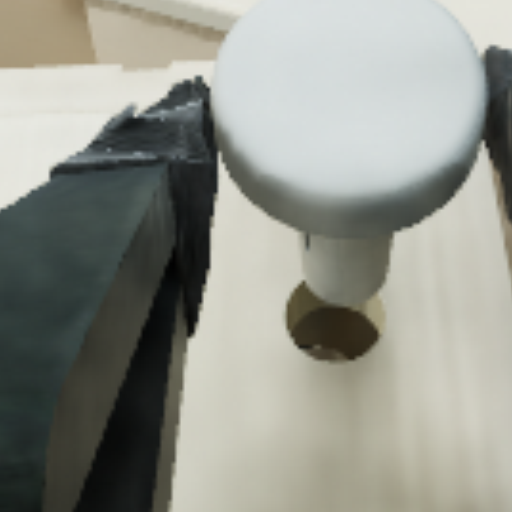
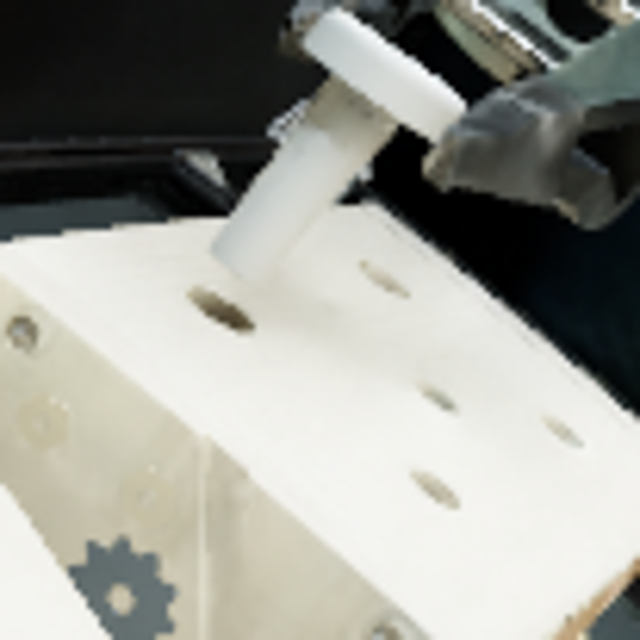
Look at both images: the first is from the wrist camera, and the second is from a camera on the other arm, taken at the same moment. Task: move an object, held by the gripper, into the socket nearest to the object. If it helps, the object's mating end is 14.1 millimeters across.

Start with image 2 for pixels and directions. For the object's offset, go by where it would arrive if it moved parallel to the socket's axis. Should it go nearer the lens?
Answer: No
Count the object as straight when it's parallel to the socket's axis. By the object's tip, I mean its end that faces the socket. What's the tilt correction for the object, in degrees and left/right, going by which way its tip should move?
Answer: 3° right
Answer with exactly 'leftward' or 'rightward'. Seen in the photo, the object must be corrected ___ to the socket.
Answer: rightward
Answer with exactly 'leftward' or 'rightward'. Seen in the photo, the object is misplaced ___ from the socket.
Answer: leftward
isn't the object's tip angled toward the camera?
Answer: yes
